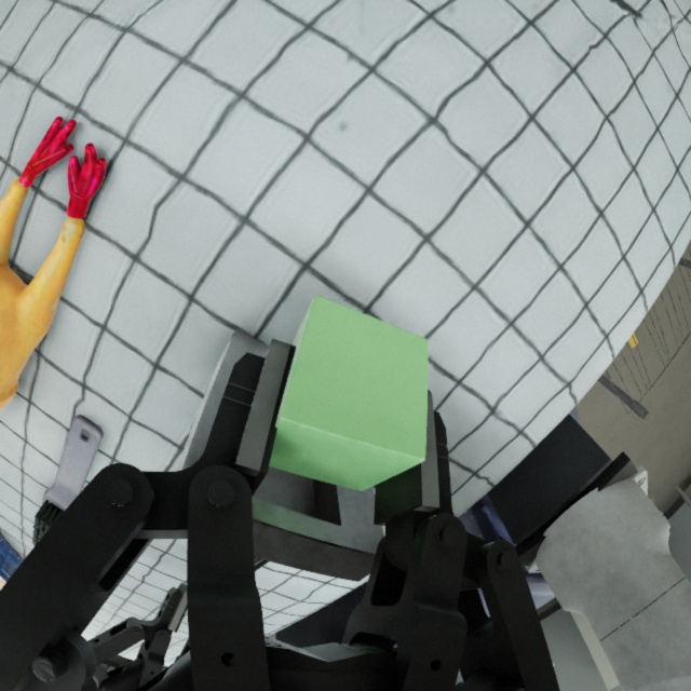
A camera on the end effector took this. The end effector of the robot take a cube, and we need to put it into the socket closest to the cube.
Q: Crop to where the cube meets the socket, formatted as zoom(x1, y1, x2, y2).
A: zoom(140, 200, 480, 540)
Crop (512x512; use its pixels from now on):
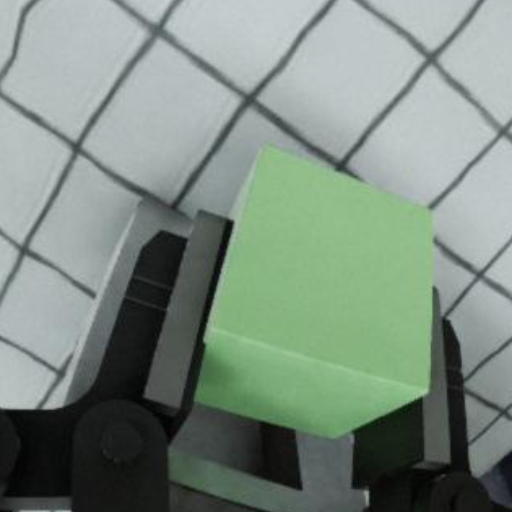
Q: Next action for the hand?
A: Tilt the cube's back end 32° further from the camera, pivoting on its leading end. Then slide it straight in.
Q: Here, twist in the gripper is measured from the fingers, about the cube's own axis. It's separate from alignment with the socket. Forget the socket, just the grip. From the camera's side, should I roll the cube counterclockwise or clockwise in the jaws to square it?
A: counterclockwise
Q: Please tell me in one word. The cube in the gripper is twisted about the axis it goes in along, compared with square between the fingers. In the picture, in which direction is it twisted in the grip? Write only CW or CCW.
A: CW
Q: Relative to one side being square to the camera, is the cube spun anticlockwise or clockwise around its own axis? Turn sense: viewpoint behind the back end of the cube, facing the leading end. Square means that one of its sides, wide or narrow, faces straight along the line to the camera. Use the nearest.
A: anticlockwise
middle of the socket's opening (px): (225, 398)
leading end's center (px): (271, 338)
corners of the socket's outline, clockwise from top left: (161, 313), (287, 371), (303, 491), (138, 433)
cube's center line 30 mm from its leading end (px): (328, 275)
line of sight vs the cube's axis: 28°
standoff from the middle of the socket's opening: 20.5 mm
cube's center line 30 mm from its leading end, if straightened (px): (355, 231)
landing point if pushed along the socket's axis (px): (224, 397)
